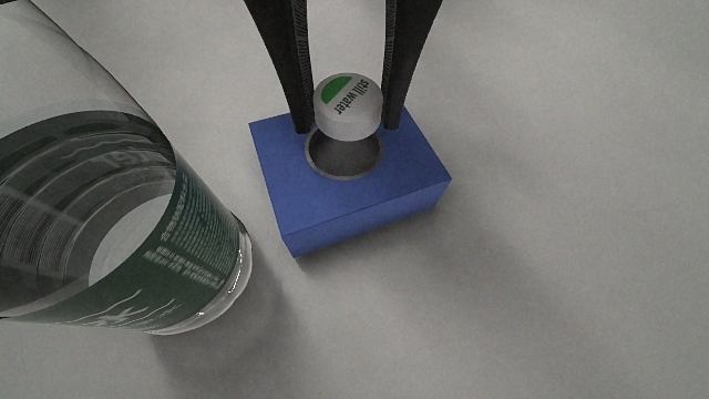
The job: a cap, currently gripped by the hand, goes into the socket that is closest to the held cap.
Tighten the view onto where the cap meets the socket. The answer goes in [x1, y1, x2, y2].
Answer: [300, 50, 440, 190]
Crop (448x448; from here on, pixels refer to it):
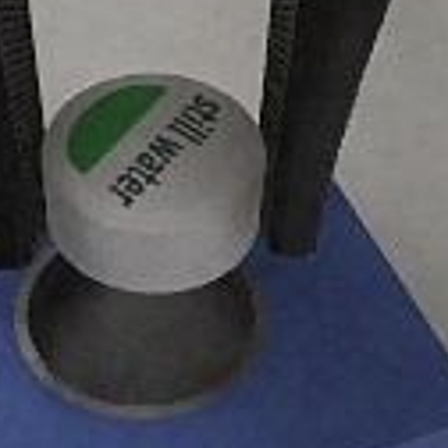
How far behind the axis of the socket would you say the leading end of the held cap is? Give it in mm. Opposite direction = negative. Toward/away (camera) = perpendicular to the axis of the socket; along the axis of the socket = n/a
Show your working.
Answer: Bottom at (153,210), socket at (141,310)
Gap along the axis ≈ 16.7 mm
Pushed straight in, it lands at (152,285)
Its miss has a component of 25.2 px away from the viewer
Scale that way ≈ 4.83 px/mm
Offset = 25.2 / 4.83 = 5.2 mm
Final answer: +5.2
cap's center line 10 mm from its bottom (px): (154,156)
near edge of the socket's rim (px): (141,406)
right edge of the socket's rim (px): (255,311)
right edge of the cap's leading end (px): (259,211)
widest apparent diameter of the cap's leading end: 213 px
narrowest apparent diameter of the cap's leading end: 157 px
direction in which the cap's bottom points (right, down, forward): [-0.03, 0.47, 0.88]
